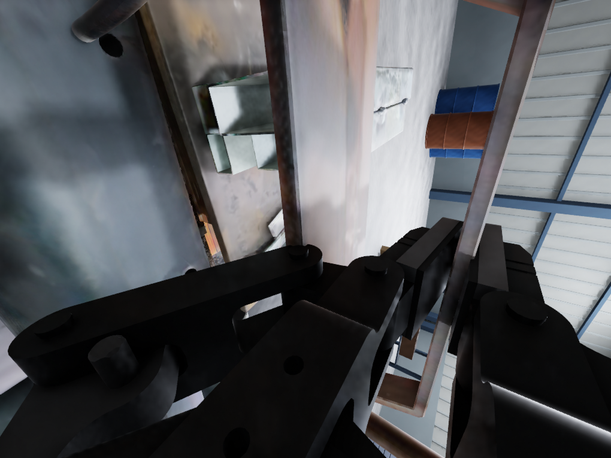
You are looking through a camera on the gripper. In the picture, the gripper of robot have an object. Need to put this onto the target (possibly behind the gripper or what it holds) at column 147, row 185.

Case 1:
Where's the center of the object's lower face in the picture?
(133, 187)
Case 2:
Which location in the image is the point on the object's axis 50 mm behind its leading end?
(167, 195)
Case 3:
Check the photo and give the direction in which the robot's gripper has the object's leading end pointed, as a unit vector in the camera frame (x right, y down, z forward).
[-0.82, -0.21, 0.53]
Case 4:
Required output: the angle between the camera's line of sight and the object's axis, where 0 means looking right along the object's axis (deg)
22°
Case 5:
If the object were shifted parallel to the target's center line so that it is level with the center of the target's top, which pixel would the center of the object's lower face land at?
(127, 185)
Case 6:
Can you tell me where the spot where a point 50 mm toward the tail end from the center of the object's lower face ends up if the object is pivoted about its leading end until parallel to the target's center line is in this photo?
(168, 194)
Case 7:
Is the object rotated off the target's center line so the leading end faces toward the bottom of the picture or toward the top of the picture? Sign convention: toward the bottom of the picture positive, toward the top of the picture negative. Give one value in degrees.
-1
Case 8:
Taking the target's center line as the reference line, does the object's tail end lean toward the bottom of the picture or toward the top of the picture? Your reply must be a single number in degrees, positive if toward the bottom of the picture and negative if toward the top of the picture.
1
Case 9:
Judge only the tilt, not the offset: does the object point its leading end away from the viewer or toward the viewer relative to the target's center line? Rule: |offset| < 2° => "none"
none
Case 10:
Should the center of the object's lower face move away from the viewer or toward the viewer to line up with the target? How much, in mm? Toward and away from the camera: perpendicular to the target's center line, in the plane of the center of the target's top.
away, 14.3 mm
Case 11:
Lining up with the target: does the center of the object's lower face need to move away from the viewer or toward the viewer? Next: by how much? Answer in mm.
away, 14.3 mm
